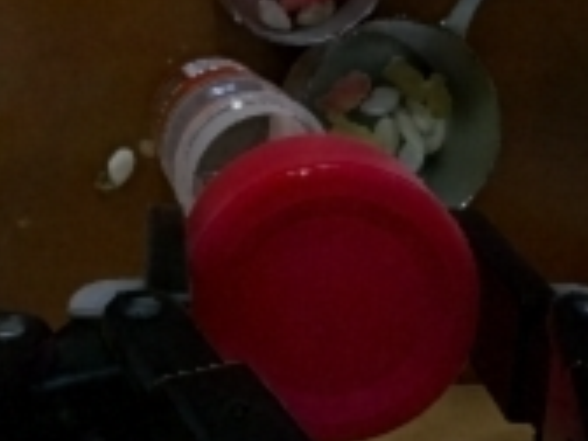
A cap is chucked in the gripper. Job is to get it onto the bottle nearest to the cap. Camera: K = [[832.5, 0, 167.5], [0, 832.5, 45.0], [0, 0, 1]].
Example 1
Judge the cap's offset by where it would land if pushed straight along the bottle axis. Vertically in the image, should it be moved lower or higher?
Lower

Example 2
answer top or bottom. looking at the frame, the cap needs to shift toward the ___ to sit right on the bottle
bottom

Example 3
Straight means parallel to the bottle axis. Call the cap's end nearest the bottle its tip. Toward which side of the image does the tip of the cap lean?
Right

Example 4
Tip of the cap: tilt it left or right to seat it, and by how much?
Left by 5°

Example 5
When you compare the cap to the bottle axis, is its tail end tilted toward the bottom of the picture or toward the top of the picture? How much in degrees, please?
3° down
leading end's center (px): x=313, y=264
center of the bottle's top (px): x=257, y=175
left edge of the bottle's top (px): x=178, y=177
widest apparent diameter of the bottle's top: 158 px
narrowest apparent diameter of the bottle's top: 151 px
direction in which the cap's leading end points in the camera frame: [0.00, -0.14, 0.99]

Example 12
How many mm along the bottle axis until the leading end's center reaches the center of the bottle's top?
Unclear from this far: about 75 to 102 mm. A closer look would help.
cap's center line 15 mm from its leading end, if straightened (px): x=335, y=294
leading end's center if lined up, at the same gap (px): x=351, y=292
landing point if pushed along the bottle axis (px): x=232, y=157
